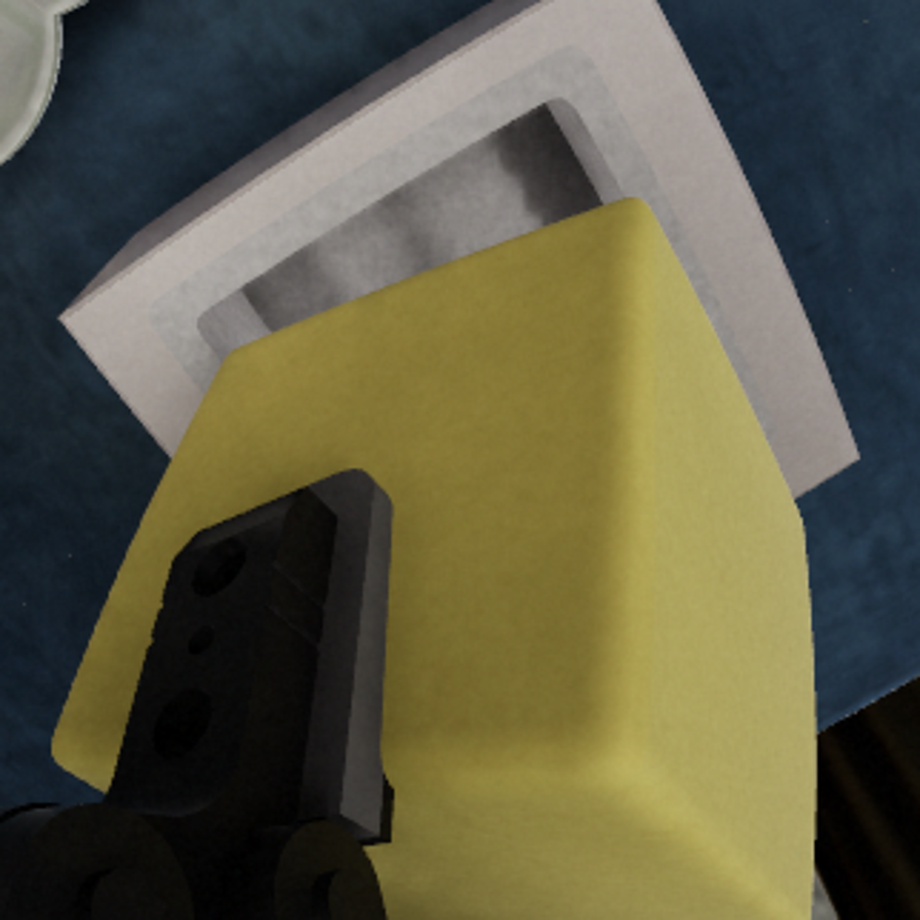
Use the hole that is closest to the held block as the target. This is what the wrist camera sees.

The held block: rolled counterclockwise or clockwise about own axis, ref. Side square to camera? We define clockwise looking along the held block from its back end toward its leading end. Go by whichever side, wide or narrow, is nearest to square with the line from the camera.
counterclockwise
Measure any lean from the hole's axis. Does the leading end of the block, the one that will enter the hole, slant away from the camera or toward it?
toward
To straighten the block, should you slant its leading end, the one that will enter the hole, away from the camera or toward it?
away
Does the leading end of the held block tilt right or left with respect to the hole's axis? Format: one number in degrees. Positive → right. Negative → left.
20.7
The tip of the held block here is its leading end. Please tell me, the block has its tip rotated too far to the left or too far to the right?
Too far to the right.
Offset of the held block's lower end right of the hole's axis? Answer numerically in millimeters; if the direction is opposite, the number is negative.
3.5
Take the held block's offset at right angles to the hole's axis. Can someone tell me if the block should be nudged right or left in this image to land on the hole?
It should be nudged left.
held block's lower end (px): (526, 437)
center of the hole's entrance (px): (485, 380)
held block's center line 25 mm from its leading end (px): (502, 571)
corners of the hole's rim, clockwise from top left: (188, 322), (564, 86), (743, 431), (417, 611)
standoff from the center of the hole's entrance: 21.7 mm
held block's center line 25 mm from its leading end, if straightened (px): (556, 526)
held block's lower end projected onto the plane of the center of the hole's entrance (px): (506, 380)
